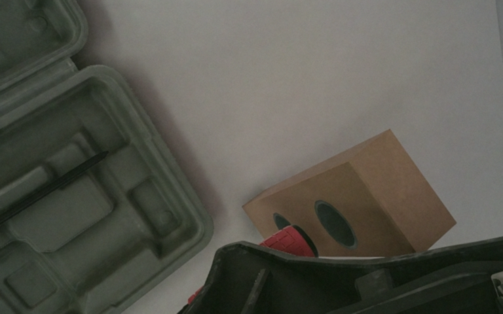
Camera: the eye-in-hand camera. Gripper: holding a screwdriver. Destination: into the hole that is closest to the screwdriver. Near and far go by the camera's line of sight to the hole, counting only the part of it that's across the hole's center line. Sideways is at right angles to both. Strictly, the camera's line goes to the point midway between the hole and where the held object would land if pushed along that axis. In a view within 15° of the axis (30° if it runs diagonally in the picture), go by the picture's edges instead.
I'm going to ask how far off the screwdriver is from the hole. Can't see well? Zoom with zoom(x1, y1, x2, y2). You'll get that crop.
zoom(290, 160, 390, 260)
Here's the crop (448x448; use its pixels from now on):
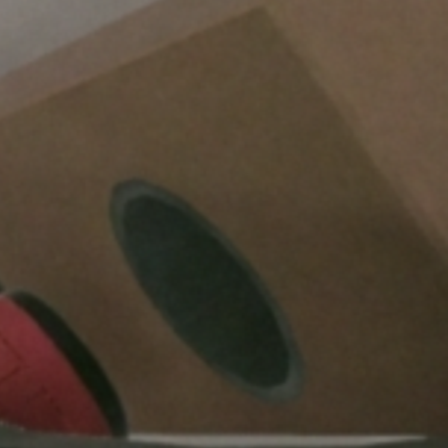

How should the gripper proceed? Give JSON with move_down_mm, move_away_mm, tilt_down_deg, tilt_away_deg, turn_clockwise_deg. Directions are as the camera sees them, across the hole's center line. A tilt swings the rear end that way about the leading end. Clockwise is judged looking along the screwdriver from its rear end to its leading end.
{"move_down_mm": 2.5, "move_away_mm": -2.7, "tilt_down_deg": 2, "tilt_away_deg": -7, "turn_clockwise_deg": 0}

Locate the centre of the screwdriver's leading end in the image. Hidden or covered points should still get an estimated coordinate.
x=83, y=353

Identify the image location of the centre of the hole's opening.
x=203, y=291

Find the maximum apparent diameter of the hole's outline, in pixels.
240 px

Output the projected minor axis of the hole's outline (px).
87 px

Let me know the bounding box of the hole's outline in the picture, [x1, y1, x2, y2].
[122, 196, 289, 388]

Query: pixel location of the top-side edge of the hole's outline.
x=127, y=199

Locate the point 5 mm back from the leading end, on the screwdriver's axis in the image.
x=42, y=384

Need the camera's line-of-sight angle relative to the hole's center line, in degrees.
68°

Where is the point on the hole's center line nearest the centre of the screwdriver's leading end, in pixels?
x=107, y=369

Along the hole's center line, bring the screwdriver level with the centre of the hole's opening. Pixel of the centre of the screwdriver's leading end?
x=178, y=278

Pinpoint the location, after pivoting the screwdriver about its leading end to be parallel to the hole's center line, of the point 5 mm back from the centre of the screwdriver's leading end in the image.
x=44, y=385
